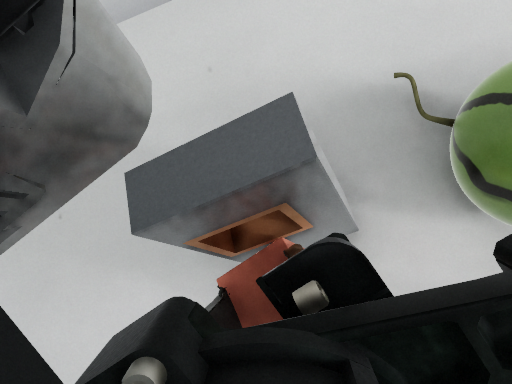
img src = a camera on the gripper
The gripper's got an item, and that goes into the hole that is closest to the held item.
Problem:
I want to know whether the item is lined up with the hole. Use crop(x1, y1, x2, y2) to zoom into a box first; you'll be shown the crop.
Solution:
crop(150, 120, 360, 330)
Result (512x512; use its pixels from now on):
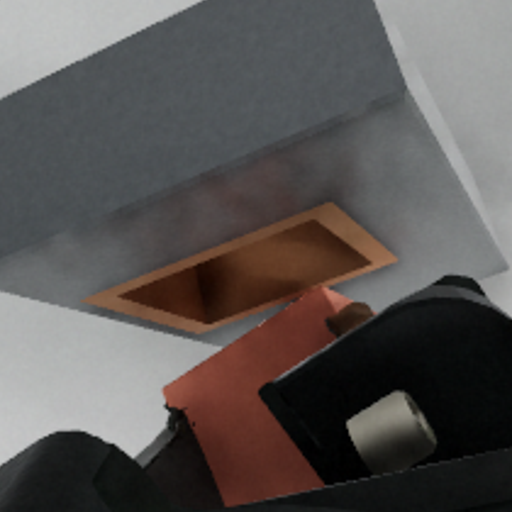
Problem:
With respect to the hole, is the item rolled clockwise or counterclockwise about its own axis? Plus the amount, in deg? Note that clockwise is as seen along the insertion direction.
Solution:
Counterclockwise, 2°
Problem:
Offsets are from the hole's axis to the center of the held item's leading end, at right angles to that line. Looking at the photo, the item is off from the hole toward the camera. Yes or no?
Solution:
No
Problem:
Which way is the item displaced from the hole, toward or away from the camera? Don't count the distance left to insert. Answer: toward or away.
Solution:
away
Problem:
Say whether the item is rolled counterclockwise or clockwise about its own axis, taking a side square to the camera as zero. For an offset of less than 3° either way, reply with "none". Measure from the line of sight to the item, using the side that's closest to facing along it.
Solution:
Counterclockwise
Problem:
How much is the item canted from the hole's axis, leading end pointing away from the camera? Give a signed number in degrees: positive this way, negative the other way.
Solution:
5
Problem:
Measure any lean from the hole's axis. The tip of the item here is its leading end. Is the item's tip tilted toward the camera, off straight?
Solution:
No.
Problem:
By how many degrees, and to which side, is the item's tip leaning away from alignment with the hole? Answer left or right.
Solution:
12 degrees, left
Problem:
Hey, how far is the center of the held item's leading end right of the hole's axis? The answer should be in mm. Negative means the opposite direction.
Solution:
0.7
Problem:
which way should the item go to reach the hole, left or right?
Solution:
left
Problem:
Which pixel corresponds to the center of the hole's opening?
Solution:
(254, 278)
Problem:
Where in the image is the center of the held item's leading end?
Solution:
(276, 347)
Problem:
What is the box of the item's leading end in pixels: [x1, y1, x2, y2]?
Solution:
[159, 283, 377, 397]
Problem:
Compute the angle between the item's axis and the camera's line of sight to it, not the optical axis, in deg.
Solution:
74°
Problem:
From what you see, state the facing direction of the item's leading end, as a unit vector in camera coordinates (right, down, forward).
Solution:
[-0.44, -0.78, 0.45]
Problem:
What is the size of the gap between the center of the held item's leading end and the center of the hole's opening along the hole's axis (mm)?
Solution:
9.9 mm
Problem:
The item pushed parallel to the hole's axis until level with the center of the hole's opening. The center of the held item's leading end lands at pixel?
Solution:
(263, 298)
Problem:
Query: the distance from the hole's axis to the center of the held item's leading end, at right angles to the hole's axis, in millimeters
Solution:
14.3 mm
